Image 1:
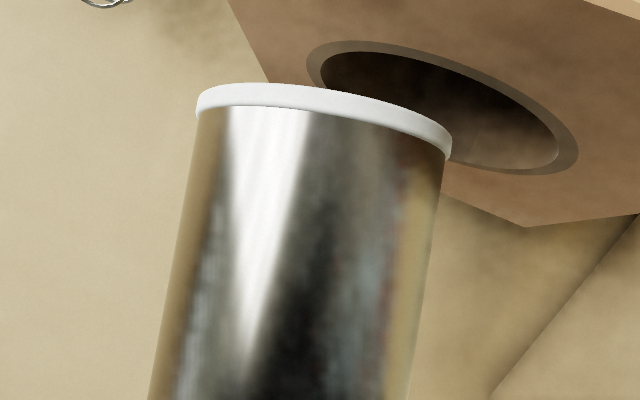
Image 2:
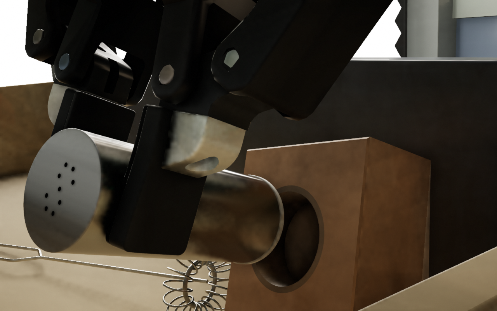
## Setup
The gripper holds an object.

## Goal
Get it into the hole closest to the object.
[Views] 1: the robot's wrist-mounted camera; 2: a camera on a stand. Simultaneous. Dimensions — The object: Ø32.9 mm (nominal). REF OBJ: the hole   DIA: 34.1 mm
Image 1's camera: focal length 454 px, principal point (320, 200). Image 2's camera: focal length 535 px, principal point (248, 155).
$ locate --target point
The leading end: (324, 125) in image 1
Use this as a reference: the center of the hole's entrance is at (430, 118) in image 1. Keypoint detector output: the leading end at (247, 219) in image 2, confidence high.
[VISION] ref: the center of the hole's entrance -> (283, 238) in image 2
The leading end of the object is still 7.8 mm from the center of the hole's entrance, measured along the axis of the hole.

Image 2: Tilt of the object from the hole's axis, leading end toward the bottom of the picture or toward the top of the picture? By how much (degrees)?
up, 1°

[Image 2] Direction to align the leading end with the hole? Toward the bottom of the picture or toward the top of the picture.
down

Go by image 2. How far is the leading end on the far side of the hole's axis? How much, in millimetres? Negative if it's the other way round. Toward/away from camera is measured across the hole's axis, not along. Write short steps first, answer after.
Image 2: leading end at (247, 219), hole at (283, 238)
Image 1: leading end at (324, 125), hole at (430, 118)
Let g be the gap along the axis, d the offset away from image 2's camera, and s the offset downward in image 2
s ≈ -4.2 mm
In image 2 it looks 14.5 mm out along the axis: 0.73 g + 0.68 d + 0.01 s = 14.5
In image 1 it looks -12.4 mm across the axis (right is positive): -0.99 d - 0.12 s = -12.4
Solving: g = 7.8 mm, d = 13.0 mm
Answer: 13.0

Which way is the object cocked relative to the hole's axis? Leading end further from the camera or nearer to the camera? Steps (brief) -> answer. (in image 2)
If it were straight, the object would be seen about 51° from end-on
It's seen about 37° from end-on
Its back end leans 51 - 37 = 14° nearer to the camera, so its leading end points further from the camera
Answer: further
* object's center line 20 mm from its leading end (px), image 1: (299, 275)
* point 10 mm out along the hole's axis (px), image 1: (402, 182)
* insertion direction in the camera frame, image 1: [0.40, -0.91, 0.07]
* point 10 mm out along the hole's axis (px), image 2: (263, 234)
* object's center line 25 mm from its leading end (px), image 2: (202, 211)
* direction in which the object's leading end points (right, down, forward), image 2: [0.59, 0.20, 0.78]
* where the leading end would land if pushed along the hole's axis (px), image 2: (262, 222)
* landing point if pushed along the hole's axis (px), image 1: (348, 72)

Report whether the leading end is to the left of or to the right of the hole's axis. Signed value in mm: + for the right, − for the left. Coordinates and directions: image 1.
-12.9

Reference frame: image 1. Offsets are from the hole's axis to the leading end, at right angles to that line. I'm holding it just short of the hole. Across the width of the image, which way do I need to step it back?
To the right.
